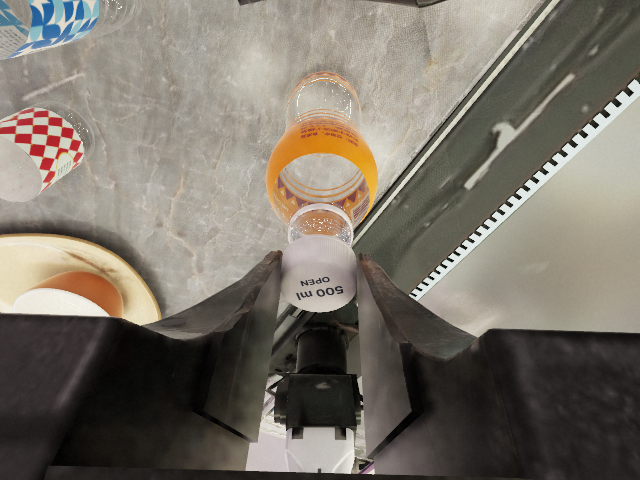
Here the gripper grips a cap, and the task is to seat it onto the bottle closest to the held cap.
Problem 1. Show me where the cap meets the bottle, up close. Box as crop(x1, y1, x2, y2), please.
crop(270, 190, 400, 320)
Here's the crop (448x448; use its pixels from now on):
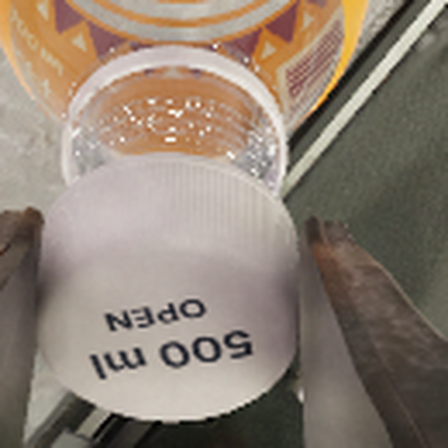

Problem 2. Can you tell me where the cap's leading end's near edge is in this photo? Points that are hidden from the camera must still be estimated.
[172, 151]

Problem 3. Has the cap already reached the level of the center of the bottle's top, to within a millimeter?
no

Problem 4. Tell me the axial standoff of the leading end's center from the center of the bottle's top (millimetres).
6.6

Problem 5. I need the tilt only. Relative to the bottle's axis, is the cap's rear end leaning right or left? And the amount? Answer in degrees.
0°

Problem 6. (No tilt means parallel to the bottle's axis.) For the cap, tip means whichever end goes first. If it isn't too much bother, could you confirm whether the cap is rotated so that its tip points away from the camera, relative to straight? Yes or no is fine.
No

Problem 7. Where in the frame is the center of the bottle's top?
[169, 219]

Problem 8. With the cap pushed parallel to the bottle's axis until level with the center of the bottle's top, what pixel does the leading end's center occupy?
[170, 218]

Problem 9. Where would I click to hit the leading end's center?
[169, 252]
